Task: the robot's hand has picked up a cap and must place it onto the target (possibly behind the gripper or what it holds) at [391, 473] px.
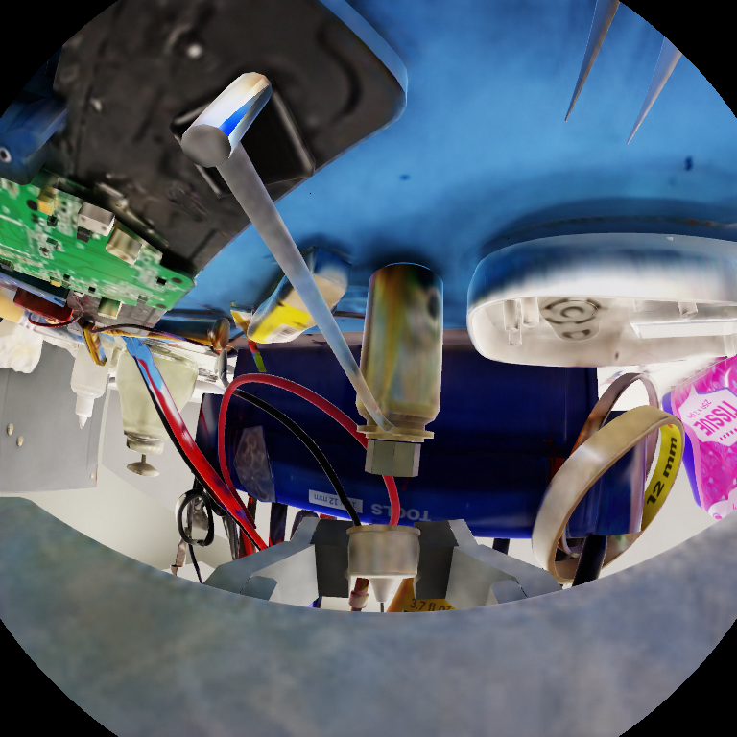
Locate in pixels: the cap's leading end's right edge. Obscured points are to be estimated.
(420, 532)

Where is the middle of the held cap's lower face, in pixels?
(383, 532)

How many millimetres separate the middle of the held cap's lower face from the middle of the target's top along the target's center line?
16.6 mm

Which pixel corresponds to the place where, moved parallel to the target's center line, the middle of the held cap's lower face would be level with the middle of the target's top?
(390, 472)

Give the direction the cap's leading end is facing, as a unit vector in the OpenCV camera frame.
[0.04, -0.75, 0.67]

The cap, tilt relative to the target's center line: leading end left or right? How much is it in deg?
5° left

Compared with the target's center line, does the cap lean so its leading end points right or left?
left

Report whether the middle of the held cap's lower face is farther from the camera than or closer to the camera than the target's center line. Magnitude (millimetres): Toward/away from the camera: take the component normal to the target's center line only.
Can't tell exactly from this view: probably between 8.0 mm closer and 4.0 mm farther. A closer look or another angle would help.

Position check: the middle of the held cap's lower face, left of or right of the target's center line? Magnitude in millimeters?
0.4 mm left

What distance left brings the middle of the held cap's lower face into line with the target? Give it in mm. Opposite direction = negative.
-0.4

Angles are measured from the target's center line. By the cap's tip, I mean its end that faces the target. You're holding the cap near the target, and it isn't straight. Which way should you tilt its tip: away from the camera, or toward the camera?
toward

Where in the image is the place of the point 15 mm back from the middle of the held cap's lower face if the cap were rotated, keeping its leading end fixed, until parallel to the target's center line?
(377, 580)

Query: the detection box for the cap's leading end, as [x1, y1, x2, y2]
[346, 524, 420, 538]

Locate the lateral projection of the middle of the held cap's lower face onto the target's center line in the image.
(384, 534)
